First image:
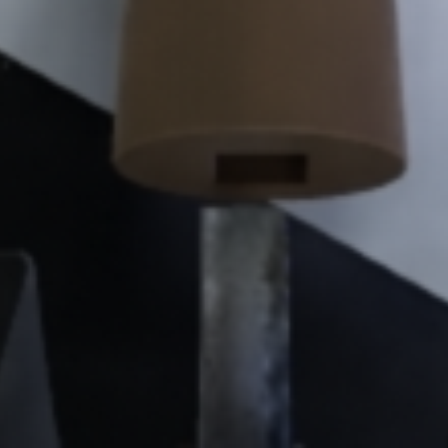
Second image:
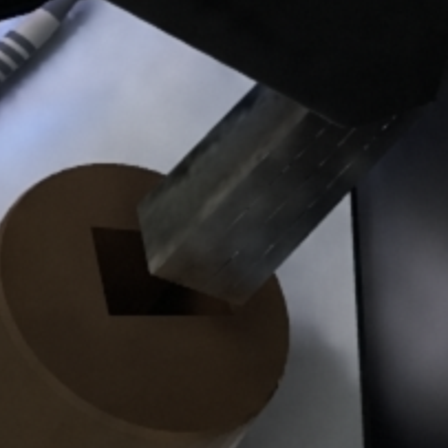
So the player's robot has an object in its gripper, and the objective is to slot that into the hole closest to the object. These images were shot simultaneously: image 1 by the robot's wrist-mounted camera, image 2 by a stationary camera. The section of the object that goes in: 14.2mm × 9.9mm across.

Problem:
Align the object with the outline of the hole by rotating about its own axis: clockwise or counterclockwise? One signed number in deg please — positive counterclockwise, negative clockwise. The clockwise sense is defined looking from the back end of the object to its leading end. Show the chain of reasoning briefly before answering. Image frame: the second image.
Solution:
Across its leading end, its midline runs from (140, 240) to (229, 273)
Matched to the hole, that would run from (141, 244) to (228, 269)
So it's rolled about 4° clockwise
Answer: 4
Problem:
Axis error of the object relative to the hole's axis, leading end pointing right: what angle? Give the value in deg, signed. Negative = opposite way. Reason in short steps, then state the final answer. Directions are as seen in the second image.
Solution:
Leading end at (187, 258)
20 mm back along its center line: (309, 131)
If it were straight, that would be at (287, 121)
The difference has a component of 24.2 px right
At about 8.47 px/mm, that's 24.2 / 8.47 = 2.9 mm
Its back end leans asin(2.9 / 20) = 8° that way, so its leading end points left
Answer: -8
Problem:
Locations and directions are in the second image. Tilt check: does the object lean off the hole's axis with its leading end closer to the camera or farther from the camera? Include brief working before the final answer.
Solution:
If it were straight, the object would be seen about 55° from end-on
It's seen about 63° from end-on
Its back end leans 63 - 55 = 8° farther from the camera, so its leading end points closer to the camera
Answer: closer
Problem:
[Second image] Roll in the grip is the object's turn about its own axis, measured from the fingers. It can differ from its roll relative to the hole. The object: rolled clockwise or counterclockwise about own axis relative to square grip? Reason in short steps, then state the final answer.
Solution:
Across its leading end, its midline runs from (140, 240) to (229, 273)
Square in the fingers, that would run from (140, 243) to (228, 271)
So it's rolled about 2° clockwise
Answer: clockwise
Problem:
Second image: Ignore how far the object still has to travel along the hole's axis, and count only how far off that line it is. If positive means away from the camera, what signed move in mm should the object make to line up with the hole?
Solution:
+1.7 mm
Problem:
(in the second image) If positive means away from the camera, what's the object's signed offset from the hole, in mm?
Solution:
-1.7 mm
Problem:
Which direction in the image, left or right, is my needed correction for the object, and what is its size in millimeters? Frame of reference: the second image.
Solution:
Left, 1.4 mm
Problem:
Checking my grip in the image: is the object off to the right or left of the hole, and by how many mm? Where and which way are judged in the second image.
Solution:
Right, 1.4 mm
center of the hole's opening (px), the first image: (259, 169)
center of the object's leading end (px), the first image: (242, 205)
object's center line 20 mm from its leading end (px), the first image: (242, 394)
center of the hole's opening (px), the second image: (163, 271)
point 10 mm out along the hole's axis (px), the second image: (211, 205)
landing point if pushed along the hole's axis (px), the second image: (166, 287)
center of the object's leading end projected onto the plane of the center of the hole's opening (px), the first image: (242, 168)
